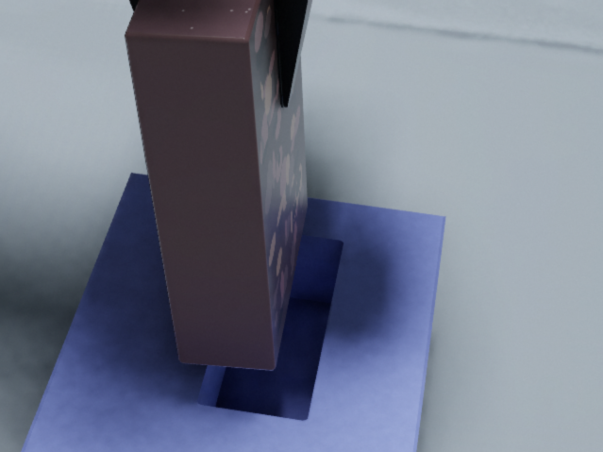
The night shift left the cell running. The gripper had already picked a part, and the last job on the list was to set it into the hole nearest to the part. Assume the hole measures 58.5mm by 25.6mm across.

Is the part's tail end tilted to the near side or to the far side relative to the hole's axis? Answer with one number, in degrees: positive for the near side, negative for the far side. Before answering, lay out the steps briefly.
If it were straight, the part would be seen about 43° from end-on
It's seen about 44° from end-on
Its tail end leans 44 - 43 = 1° to the far side, so its lower end points to the near side
Answer: -1
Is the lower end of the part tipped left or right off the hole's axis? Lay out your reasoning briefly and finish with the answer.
Lower end at (247, 280)
50 mm back along its center line: (230, 115)
If it were straight, that would be at (247, 118)
The difference has a component of 16.5 px left
At about 4.77 px/mm, that's 16.5 / 4.77 = 3.5 mm
Its tail end leans asin(3.5 / 50) = 4° that way, so its lower end points right
Answer: Right
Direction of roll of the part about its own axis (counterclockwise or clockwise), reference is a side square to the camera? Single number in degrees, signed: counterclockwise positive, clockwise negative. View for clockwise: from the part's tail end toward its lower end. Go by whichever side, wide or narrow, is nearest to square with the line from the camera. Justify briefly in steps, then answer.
Across its lower end, its midline runs from (201, 277) to (292, 283)
Square to the camera, that would run from (201, 284) to (293, 275)
So it's rolled about 14° clockwise
Answer: -14
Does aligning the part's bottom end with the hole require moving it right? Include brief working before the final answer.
Lower end at (247, 280), hole at (274, 317)
Gap along the axis ≈ 9.3 mm
Pushed straight in, it lands at (247, 306)
Its miss has a component of 27.8 px left
Scale that way ≈ 4.1 px/mm
Offset = 27.8 / 4.1 = 6.8 mm
Answer: Yes
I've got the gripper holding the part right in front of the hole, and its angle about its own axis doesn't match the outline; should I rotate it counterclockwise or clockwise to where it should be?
Rotate it 2° clockwise.
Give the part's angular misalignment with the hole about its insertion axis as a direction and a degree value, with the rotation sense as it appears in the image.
anticlockwise 2 deg
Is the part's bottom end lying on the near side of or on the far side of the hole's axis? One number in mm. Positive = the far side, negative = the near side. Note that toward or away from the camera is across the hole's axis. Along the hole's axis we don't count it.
3.5
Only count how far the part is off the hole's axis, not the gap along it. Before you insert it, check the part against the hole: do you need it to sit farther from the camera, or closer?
Closer
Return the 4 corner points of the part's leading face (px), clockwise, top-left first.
(222, 200), (308, 205), (275, 372), (178, 364)
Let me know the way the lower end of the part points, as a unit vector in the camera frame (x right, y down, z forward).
[0.03, 0.70, 0.72]
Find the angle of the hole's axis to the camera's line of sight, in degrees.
41
